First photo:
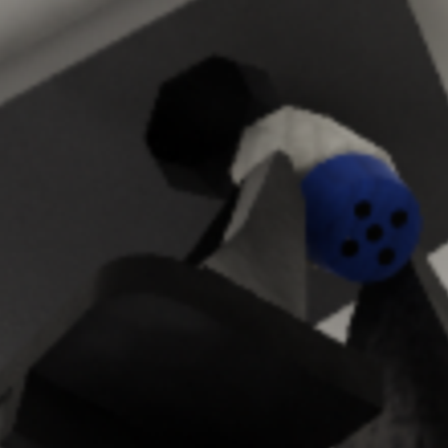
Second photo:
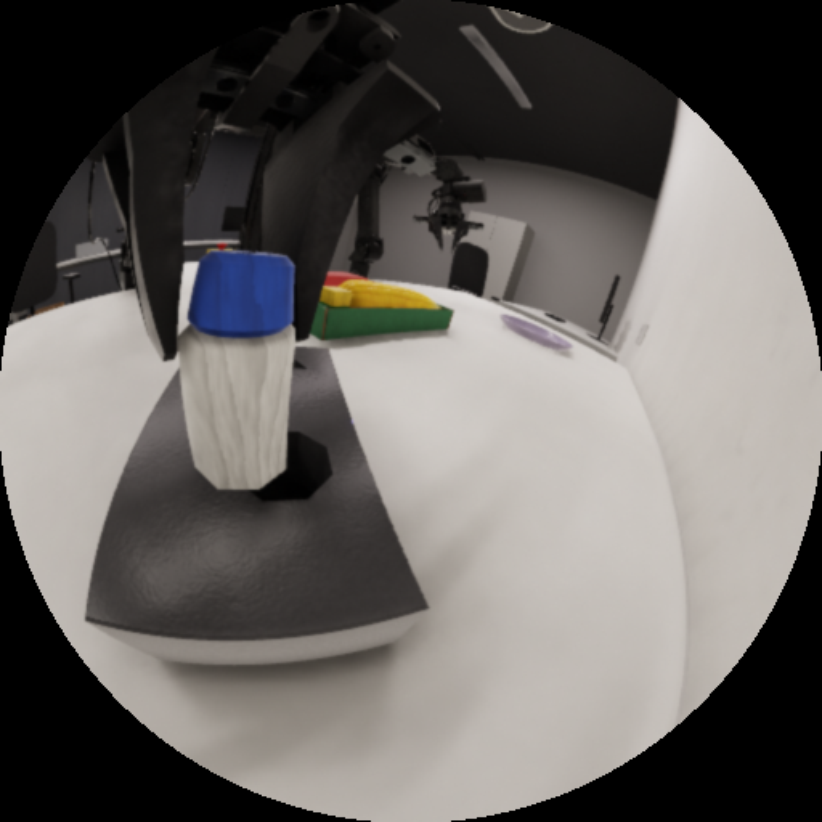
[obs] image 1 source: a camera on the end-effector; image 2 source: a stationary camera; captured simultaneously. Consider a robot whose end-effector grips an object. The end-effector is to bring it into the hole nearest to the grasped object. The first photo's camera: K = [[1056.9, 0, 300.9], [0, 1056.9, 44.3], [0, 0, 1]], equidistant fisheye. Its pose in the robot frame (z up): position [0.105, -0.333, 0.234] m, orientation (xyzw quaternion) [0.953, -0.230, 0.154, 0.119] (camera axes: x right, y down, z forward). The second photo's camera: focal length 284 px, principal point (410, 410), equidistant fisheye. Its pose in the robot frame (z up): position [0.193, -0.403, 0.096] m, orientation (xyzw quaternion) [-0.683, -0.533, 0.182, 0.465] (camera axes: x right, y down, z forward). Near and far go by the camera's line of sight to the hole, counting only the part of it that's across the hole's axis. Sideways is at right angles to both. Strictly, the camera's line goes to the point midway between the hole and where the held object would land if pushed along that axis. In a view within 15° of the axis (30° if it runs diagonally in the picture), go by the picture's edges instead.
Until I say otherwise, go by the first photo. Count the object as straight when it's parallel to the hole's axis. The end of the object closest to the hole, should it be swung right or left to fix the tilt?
It should be swung left.

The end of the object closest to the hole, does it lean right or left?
It leans right.

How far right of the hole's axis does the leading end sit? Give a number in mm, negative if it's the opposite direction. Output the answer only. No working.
11.6

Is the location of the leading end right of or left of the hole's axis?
right

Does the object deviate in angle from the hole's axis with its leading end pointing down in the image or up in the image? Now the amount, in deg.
down, 1.6 deg

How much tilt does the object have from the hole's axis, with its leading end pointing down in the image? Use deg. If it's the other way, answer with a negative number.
1.6

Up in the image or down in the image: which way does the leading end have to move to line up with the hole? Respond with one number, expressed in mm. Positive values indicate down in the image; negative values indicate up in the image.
-5.9

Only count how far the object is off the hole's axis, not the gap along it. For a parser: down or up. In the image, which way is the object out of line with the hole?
down
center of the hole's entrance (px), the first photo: (217, 129)
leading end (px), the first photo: (287, 163)
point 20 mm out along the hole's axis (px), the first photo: (248, 154)
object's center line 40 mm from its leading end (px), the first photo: (360, 222)
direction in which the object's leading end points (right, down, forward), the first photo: [-0.31, -0.13, 0.94]
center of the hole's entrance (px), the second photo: (282, 461)
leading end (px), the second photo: (241, 459)
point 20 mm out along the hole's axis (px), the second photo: (281, 401)
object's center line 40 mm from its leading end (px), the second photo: (243, 285)
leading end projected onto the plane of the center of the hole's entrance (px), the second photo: (246, 483)
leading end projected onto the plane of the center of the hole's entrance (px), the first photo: (273, 152)

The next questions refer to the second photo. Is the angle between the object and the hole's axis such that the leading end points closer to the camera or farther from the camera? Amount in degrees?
closer, 1.5 deg
